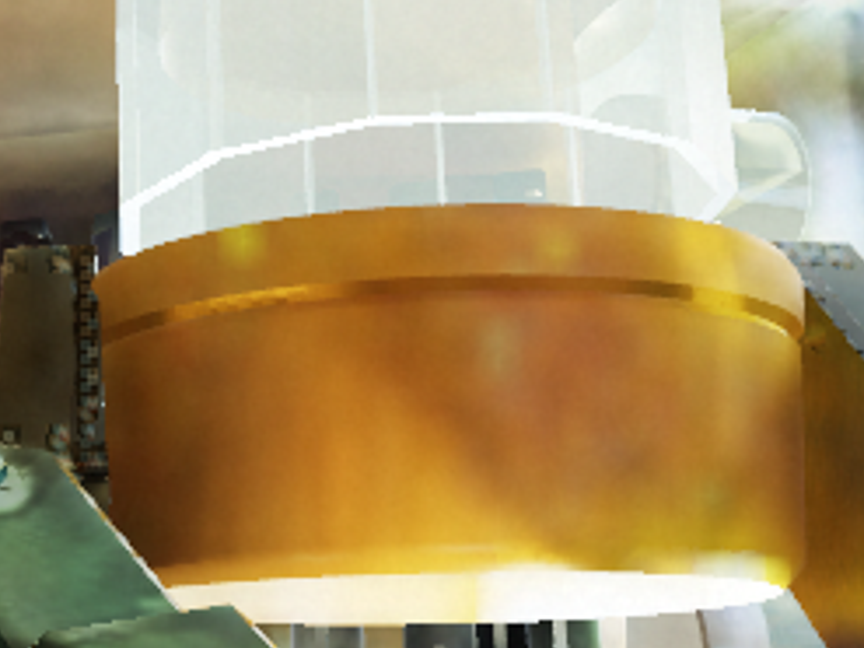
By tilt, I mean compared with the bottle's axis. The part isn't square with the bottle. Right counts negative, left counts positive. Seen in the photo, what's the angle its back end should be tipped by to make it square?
-2°
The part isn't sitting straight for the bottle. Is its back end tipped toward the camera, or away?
Away
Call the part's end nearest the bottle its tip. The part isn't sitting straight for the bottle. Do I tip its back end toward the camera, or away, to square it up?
Toward
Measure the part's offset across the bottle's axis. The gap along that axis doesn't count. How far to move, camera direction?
3.3 mm away from the camera.
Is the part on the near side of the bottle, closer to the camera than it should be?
Yes
